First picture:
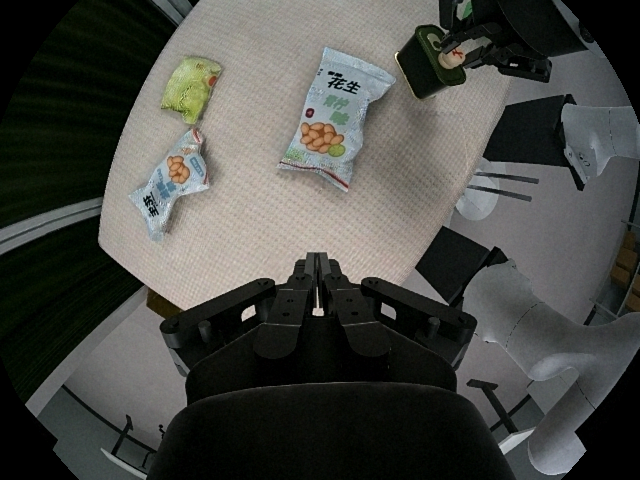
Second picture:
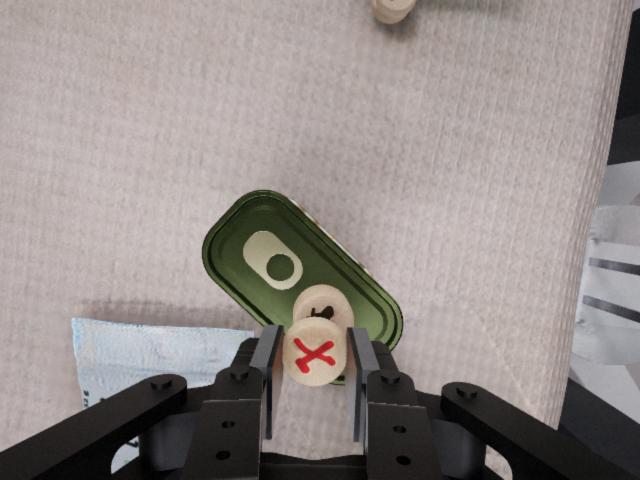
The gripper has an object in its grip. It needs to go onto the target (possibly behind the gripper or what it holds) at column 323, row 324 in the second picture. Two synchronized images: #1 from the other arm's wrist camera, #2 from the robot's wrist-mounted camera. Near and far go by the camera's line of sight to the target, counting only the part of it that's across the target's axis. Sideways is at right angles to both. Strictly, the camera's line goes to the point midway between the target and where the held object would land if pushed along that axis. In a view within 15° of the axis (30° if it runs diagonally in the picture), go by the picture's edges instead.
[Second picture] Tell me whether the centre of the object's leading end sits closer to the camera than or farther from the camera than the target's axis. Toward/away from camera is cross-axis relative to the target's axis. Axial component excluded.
Farther

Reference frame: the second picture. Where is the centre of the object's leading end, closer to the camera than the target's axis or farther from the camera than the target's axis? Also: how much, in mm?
6 mm farther

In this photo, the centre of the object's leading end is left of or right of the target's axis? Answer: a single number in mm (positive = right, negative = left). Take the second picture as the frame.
-4

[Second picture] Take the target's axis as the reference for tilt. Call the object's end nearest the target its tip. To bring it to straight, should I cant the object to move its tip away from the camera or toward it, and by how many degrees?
Tip away from the camera, 5°

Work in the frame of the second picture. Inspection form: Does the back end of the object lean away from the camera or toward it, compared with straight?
The back end leans 5° away from the camera.

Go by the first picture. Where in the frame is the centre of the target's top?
(453, 56)

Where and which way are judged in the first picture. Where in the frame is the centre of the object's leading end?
(453, 56)

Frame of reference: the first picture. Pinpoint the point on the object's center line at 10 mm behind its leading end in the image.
(457, 53)

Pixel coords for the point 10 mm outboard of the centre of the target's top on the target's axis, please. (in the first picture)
(457, 53)

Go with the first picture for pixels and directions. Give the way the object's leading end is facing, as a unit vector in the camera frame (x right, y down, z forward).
[0.01, -0.36, 0.93]

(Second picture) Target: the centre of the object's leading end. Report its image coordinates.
(314, 345)

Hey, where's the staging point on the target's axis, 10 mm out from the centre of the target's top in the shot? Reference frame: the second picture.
(324, 331)

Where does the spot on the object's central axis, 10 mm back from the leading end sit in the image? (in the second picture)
(314, 356)

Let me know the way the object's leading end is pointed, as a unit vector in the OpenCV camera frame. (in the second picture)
[0.00, -0.15, 0.99]

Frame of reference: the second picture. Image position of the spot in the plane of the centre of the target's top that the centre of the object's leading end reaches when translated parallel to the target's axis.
(314, 339)

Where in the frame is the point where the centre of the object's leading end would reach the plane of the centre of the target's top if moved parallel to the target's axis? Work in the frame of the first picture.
(450, 58)
